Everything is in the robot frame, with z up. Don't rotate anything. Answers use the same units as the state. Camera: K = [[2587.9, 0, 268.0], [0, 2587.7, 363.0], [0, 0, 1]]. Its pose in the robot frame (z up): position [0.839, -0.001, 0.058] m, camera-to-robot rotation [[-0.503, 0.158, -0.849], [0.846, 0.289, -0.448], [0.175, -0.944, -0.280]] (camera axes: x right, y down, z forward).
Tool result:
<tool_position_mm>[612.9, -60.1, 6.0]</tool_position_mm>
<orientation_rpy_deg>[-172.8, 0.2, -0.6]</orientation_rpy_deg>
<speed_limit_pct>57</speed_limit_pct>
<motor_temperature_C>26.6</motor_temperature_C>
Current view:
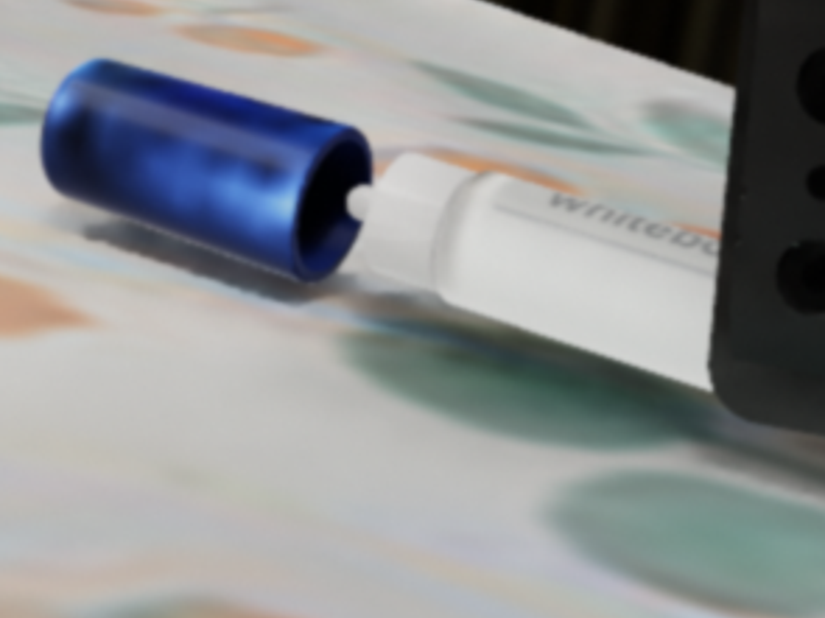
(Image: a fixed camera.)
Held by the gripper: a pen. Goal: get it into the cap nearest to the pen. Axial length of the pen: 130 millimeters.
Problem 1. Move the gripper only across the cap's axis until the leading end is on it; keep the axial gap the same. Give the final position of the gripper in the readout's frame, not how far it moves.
[614.3, -60.1, 5.0]
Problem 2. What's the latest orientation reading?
[-172.8, 0.2, -0.6]
